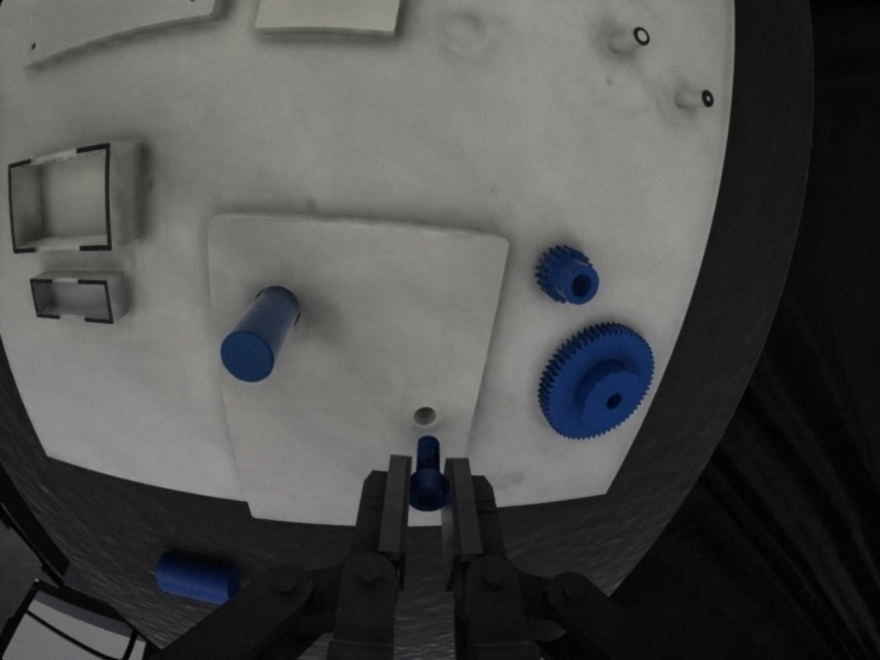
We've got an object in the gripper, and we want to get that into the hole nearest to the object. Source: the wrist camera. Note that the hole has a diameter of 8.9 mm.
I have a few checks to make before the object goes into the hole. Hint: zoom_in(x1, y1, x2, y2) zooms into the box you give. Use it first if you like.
zoom_in(320, 370, 490, 540)
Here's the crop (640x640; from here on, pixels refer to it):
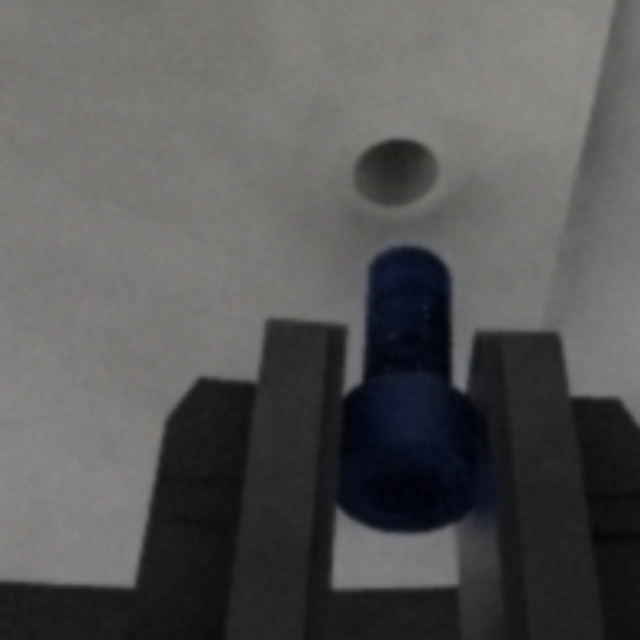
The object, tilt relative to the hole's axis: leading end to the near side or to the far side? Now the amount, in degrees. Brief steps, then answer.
If it were straight, the object would be seen about 42° from end-on
It's seen about 41° from end-on
Its rear end leans 42 - 41 = 1° to the near side, so its leading end points to the far side
Answer: 1 degree to the far side
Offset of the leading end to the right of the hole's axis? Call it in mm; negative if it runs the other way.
-0.7
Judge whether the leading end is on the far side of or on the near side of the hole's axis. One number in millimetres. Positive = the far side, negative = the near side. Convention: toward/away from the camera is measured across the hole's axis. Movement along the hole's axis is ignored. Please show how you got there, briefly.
Leading end at (409, 274), hole at (396, 174)
Gap along the axis ≈ 21.8 mm
Pushed straight in, it lands at (383, 139)
Its miss has a component of 37.2 px to the near side
Scale that way ≈ 7.42 px/mm
Offset = 37.2 / 7.42 = 5.0 mm
Answer: -5.0
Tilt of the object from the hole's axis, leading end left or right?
right
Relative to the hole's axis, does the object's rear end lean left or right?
left
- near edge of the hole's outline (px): (389, 141)
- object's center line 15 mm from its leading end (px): (407, 389)
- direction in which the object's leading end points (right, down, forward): [-0.01, -0.41, 0.91]
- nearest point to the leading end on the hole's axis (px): (424, 311)
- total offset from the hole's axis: 5.1 mm
